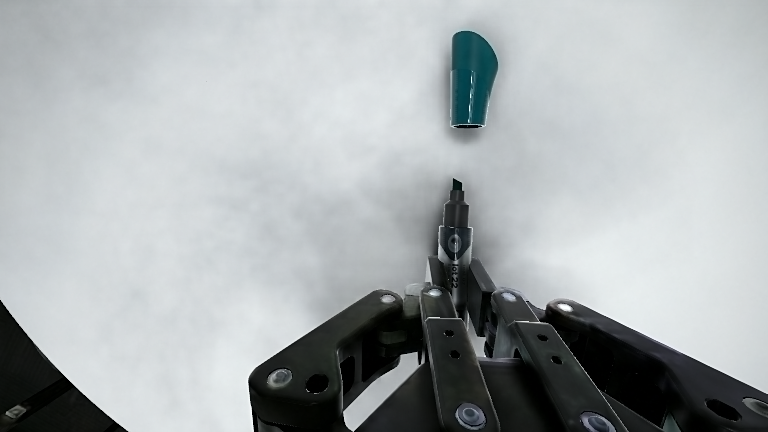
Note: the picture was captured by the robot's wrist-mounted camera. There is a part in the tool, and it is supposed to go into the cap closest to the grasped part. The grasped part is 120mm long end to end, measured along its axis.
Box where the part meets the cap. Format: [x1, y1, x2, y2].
[340, 80, 510, 250]
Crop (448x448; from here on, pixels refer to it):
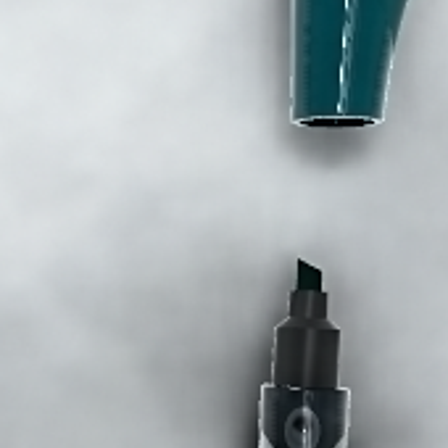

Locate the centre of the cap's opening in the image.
(336, 122)

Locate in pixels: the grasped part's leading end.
(305, 259)

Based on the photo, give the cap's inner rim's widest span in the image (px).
77

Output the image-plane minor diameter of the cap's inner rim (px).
9

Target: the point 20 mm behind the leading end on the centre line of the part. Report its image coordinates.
(301, 364)

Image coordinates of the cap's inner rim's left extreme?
(298, 122)

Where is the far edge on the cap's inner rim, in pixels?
(335, 127)

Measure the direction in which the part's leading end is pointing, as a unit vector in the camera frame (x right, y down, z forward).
[0.04, -1.00, -0.02]

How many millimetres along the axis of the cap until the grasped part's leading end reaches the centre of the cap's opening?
25.1 mm

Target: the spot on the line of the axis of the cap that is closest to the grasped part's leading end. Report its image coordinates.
(328, 260)

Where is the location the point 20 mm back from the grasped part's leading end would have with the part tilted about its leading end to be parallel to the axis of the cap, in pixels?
(299, 363)

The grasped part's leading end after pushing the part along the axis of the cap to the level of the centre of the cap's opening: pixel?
(313, 123)

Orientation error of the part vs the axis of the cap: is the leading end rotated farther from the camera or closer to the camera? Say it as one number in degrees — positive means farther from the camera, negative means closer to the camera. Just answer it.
8

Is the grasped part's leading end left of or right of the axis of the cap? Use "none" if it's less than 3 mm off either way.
left

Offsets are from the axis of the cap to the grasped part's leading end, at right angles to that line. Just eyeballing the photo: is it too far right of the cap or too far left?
It's too far left.

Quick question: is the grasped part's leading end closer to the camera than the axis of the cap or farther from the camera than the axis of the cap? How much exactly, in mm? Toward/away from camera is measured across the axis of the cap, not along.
Unclear from this view: probably between 2.0 mm closer and 14.0 mm farther. A closer look or another angle would help.

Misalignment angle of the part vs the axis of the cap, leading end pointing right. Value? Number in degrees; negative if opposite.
-1
